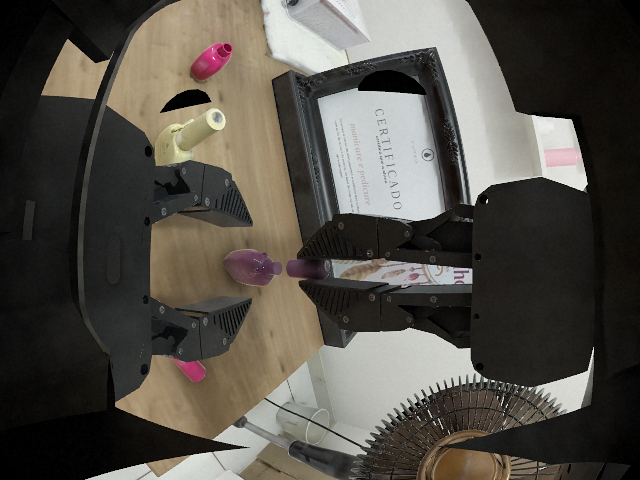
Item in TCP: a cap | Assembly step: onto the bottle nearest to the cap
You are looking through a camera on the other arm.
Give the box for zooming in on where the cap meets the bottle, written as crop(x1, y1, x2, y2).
crop(250, 230, 350, 330)
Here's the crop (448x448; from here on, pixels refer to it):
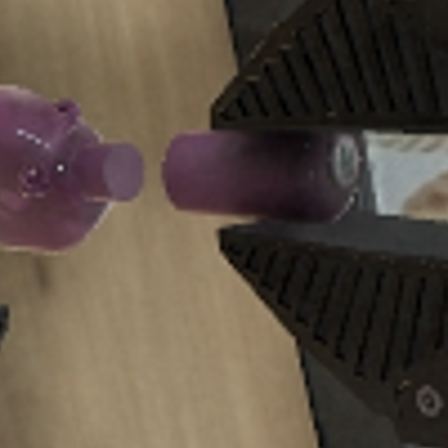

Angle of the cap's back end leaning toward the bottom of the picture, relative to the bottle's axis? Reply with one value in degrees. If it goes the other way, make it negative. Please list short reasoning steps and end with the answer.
Leading end at (185, 171)
30 mm back along its center line: (326, 173)
If it were straight, that would be at (321, 172)
The difference has a component of 1.3 px toward the bottom of the picture
At about 5.89 px/mm, that's 1.3 / 5.89 = 0.2 mm
Its back end leans asin(0.2 / 30) = 0° that way
Answer: 0

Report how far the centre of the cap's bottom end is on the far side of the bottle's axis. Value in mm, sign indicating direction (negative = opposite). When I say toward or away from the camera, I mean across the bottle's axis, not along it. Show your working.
Leading end at (185, 171), bottle at (125, 172)
Gap along the axis ≈ 15.1 mm
Pushed straight on, it lands at (125, 171)
Its miss has a component of 0.6 px to the far side
Scale that way ≈ 3.55 px/mm
Offset = 0.6 / 3.55 = 0.2 mm
Answer: 0.2

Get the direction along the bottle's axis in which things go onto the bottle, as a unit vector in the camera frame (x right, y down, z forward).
[-0.83, 0.06, 0.56]

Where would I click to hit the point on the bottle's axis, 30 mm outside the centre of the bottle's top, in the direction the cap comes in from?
(249, 173)

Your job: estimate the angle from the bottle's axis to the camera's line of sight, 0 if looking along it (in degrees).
47°

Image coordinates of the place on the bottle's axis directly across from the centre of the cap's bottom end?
(185, 172)
